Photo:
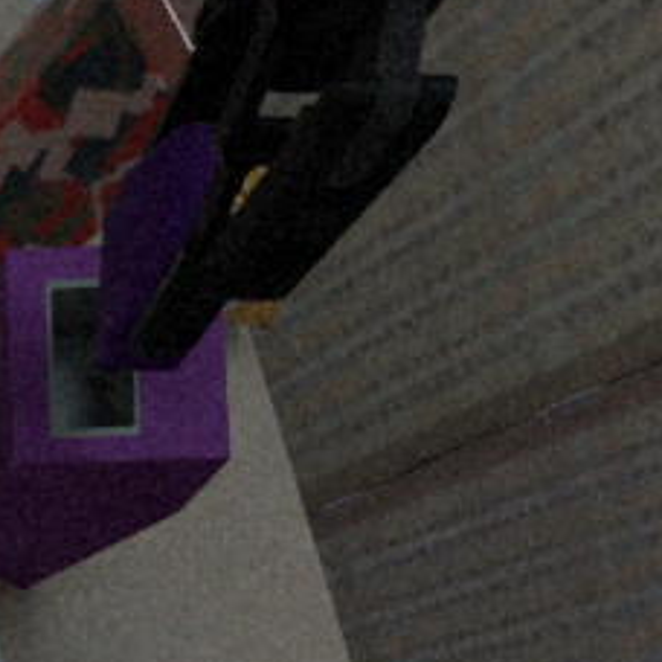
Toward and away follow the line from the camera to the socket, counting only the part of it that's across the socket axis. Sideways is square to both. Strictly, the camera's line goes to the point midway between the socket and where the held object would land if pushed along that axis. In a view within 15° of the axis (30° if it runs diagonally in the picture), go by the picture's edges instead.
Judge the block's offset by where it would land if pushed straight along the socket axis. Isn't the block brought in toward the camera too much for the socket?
Yes
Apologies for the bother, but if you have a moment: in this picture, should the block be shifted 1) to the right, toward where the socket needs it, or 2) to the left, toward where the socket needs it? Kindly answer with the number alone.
2
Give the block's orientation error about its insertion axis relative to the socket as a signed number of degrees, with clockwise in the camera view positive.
5°
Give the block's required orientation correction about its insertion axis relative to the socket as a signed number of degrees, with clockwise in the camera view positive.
-5°
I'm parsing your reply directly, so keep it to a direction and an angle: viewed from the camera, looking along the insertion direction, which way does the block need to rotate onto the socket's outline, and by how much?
counterclockwise 5°
